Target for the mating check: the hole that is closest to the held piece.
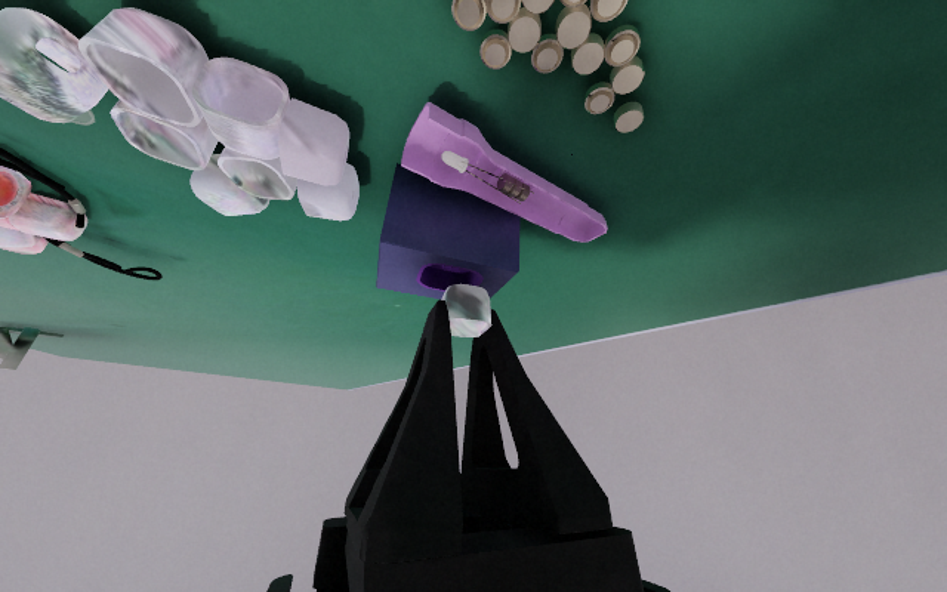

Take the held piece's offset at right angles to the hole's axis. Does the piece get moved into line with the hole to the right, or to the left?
left

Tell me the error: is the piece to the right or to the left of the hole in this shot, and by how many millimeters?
To the right, 7 millimeters

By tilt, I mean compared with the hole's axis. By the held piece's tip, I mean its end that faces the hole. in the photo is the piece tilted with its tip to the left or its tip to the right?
left

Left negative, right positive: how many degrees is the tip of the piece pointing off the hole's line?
-4°

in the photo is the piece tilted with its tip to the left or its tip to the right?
left

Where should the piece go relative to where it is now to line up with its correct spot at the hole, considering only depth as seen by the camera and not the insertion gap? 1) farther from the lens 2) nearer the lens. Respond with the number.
2

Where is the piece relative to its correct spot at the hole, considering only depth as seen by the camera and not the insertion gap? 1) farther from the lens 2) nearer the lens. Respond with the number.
1

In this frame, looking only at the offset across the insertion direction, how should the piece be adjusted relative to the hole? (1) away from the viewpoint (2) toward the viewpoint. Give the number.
2

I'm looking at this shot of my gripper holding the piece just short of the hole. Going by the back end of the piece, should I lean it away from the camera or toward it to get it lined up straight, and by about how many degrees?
Away from the camera, 6°
